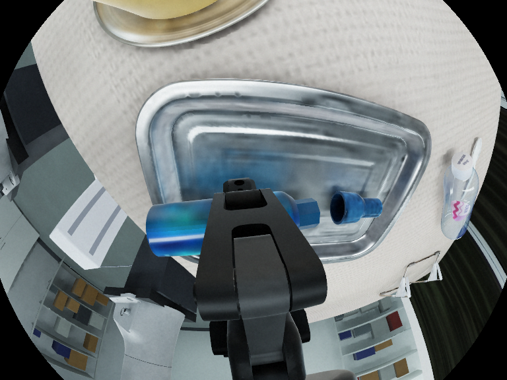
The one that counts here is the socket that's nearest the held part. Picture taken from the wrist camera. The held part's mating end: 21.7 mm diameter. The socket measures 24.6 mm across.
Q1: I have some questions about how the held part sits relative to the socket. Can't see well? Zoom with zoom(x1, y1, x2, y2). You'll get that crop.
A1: zoom(280, 180, 380, 280)
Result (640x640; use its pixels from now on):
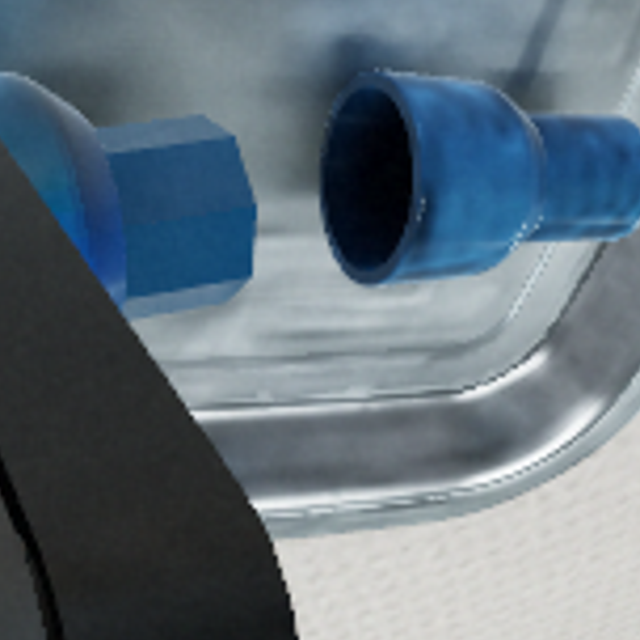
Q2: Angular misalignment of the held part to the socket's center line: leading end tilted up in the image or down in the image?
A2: Up
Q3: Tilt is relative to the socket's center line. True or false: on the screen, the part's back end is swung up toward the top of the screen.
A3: False
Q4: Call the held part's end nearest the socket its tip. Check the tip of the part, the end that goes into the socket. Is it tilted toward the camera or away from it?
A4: Away from it
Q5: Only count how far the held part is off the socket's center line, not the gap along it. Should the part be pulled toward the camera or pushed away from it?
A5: pushed
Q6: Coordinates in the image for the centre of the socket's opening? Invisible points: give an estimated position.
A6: (366, 178)
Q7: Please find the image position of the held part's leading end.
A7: (215, 208)
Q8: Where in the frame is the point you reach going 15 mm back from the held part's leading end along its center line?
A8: (103, 226)
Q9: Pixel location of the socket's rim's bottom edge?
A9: (364, 272)
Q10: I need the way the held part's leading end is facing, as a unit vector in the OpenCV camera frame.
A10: [0.99, -0.11, 0.13]
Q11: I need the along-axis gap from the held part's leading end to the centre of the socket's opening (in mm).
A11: 25 mm
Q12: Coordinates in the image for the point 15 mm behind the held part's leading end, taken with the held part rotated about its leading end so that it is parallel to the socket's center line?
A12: (101, 207)
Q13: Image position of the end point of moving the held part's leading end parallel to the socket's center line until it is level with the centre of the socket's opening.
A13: (383, 208)
